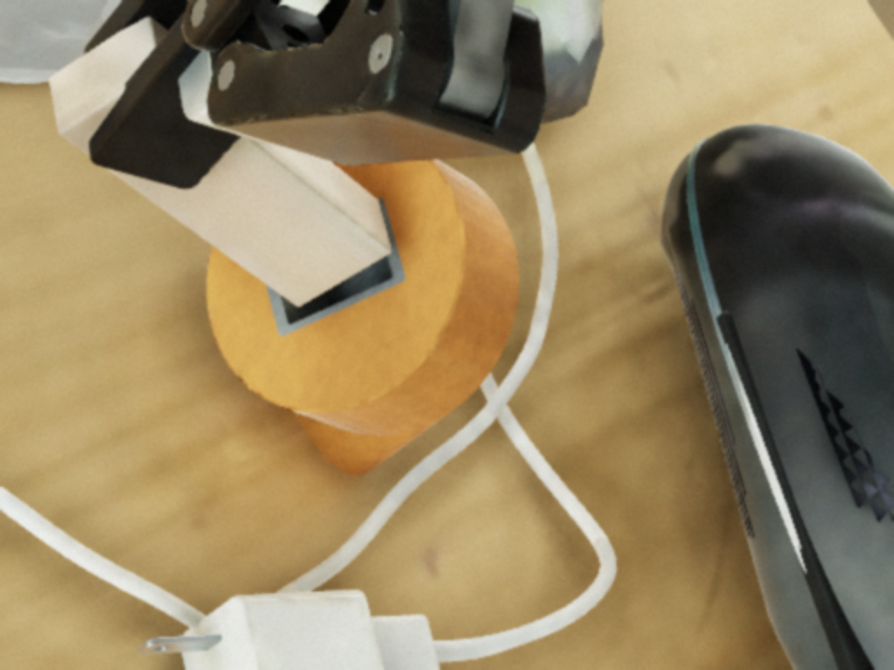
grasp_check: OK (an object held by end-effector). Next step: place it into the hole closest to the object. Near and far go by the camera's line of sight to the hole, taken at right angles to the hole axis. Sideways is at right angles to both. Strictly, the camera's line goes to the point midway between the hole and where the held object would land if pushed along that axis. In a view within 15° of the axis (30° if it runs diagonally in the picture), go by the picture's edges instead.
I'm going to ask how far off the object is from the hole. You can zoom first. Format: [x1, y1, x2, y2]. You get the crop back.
[210, 50, 510, 350]
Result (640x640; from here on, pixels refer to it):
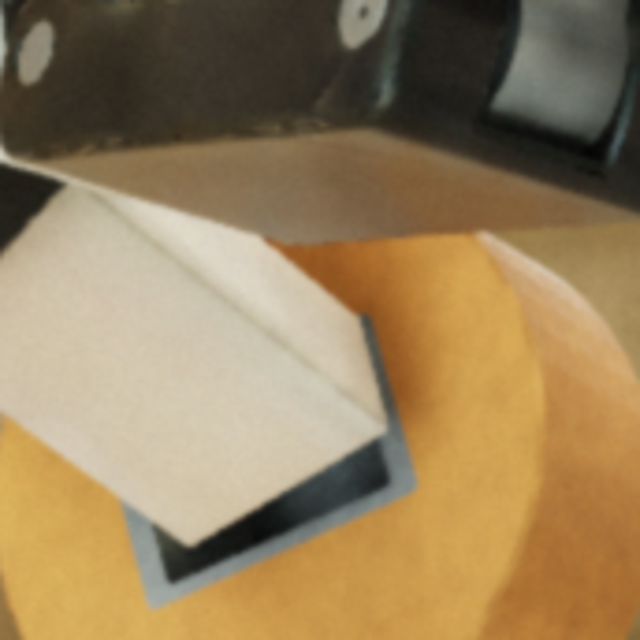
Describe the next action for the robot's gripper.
Tilt the object's back end 7.7 degrees down in the image and 11.9 degrees toward the camera, pivoting on its leading end. Roll it 5.3 degrees clockwise, as seen from its back end. Move the object 3 mm down in the image and 4 mm away from the camera. Then push it straight in.
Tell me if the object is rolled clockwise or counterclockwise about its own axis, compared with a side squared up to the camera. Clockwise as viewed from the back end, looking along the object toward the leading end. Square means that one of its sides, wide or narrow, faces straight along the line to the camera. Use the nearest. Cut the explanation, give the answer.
Clockwise
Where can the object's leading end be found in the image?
(275, 434)
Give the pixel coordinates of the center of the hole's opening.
(258, 461)
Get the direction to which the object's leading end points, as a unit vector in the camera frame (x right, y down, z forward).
[0.53, 0.41, 0.75]
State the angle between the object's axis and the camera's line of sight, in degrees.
44.7 degrees
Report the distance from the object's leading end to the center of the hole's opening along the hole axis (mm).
6 mm
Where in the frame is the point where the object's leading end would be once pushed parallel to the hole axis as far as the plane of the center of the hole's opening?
(304, 448)
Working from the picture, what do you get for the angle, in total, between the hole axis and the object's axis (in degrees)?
14.1 degrees
